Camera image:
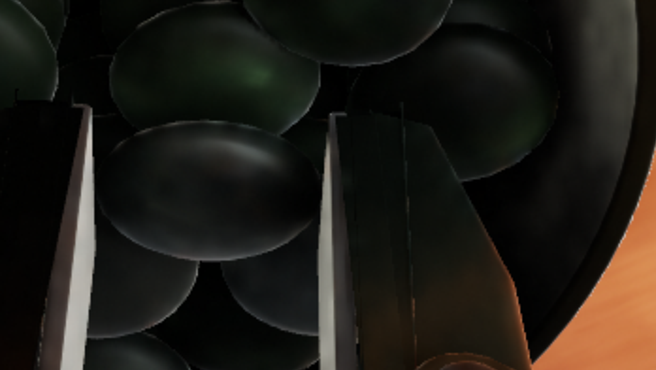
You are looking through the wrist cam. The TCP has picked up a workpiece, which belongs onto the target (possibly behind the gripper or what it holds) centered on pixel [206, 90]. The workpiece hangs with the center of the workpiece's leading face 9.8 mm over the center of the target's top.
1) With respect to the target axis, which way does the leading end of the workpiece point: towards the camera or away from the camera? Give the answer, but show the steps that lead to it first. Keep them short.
Leading end at (209, 173)
10 mm back along its center line: (205, 268)
If it were straight, that would be at (207, 248)
The difference has a component of 23.4 px away from the camera
At about 7.9 px/mm, that's 23.4 / 7.9 = 3.0 mm
Its back end leans asin(3.0 / 10) = 17° that way, so its leading end points towards the camera
So: Towards
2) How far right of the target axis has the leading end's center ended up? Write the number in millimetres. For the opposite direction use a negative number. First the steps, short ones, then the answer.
Leading end at (209, 173), target at (206, 90)
Gap along the axis ≈ 9.8 mm
Pushed straight on, it lands at (211, 106)
Its miss has a component of 5.9 px right
Scale that way ≈ 10.32 px/mm
Offset = 5.9 / 10.32 = 0.6 mm
So: 0.6
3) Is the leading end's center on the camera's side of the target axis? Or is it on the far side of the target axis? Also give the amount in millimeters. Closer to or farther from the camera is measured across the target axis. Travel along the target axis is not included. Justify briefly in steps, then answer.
Leading end at (209, 173), target at (206, 90)
Gap along the axis ≈ 9.8 mm
Pushed straight on, it lands at (211, 106)
Its miss has a component of 15.6 px away from the camera
Scale that way ≈ 7.89 px/mm
Offset = 15.6 / 7.89 = 2.0 mm
So: Far side, 2.0 mm
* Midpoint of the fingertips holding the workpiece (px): (210, 153)
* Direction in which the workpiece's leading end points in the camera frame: [-0.02, -0.84, 0.54]
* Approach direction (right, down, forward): [-0.06, -0.64, 0.76]
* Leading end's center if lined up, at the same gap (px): (204, 157)
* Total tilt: 17 deg
